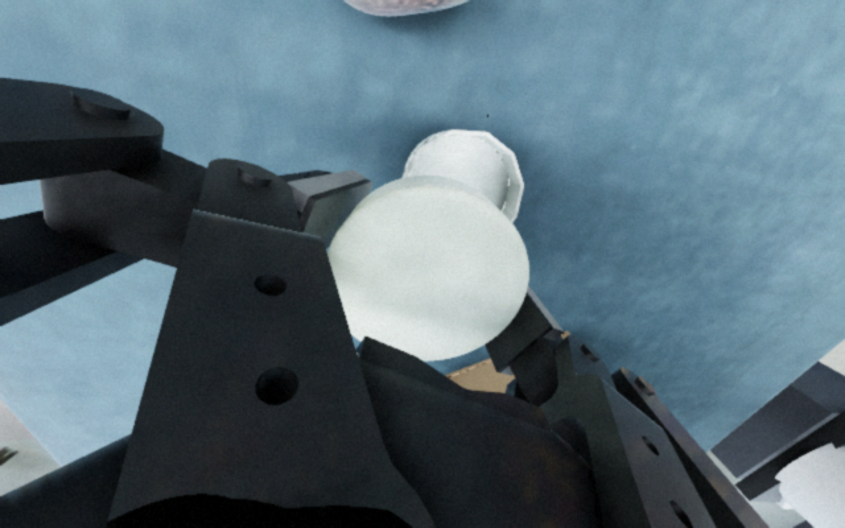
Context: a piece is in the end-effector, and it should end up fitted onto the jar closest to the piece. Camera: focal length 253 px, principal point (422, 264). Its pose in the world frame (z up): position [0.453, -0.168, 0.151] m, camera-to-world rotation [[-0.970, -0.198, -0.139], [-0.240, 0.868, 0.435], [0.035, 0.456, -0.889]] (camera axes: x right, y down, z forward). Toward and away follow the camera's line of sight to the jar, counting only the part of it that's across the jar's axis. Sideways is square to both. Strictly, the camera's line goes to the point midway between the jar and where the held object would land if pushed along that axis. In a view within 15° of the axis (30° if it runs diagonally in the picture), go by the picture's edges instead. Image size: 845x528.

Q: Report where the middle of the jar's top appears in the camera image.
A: (461, 198)
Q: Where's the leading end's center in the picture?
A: (425, 262)
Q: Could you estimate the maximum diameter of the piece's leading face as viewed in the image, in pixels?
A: 170
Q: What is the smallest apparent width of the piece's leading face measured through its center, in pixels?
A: 151
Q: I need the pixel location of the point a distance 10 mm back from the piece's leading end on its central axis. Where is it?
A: (426, 279)
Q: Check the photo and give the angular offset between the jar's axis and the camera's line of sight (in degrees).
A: 16.5
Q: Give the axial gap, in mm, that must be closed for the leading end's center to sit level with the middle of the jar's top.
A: 33.9 mm
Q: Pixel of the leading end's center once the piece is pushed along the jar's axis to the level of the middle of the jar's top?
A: (421, 227)
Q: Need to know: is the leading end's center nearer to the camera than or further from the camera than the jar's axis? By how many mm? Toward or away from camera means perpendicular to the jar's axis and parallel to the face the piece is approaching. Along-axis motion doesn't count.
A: 5.6 mm further
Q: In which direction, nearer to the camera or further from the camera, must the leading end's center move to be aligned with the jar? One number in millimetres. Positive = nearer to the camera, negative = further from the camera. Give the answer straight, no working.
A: 5.6
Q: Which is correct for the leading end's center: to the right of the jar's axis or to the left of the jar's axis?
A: Left
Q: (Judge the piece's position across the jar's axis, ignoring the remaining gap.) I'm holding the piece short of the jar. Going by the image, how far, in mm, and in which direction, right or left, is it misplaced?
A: 20.0 mm, left
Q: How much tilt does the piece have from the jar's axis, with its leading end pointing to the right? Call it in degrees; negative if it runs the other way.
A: 1.0
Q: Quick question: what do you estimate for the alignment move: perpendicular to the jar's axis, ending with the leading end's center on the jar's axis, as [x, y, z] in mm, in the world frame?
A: [-13.2, -16.1, 0.0]
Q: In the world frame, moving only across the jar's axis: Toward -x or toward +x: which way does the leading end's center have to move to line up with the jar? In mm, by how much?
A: 13.2 mm -x
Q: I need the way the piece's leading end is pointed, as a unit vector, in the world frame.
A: [-0.01, -0.02, -1.00]
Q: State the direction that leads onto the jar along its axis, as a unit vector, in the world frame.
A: [0.00, 0.00, -1.00]
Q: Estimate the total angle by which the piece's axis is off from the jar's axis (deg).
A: 1.1
